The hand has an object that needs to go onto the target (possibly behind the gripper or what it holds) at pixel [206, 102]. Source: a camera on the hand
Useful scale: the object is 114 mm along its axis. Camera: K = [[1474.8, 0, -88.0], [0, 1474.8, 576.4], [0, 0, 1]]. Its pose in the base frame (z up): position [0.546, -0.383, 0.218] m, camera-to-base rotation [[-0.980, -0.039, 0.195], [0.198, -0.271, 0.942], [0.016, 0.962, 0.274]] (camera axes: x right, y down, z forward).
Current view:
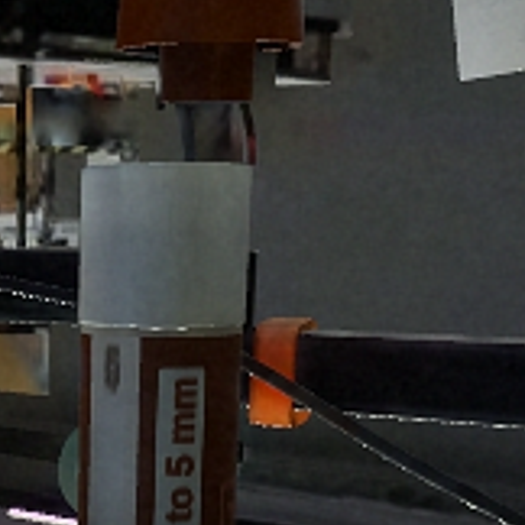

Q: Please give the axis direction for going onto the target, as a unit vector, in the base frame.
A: [0.00, 0.00, -1.00]
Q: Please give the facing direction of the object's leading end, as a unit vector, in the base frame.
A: [0.00, 0.05, -1.00]
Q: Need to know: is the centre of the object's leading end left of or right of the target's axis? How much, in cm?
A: left, 0.39 cm
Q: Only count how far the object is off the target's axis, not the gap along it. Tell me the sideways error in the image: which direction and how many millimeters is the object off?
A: Left, 3.9 mm
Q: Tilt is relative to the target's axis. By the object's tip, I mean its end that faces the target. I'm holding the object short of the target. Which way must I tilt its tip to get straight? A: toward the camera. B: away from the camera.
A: A
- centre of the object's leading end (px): (165, 165)
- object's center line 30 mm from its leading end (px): (157, 446)
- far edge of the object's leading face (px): (166, 169)
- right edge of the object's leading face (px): (252, 164)
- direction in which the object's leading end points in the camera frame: [-0.01, -0.97, -0.23]
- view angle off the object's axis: 88°
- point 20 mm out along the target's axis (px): (198, 301)
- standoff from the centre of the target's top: 0.62 cm
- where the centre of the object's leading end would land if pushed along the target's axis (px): (167, 104)
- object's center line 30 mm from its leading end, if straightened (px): (157, 444)
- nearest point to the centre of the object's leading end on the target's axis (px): (203, 165)
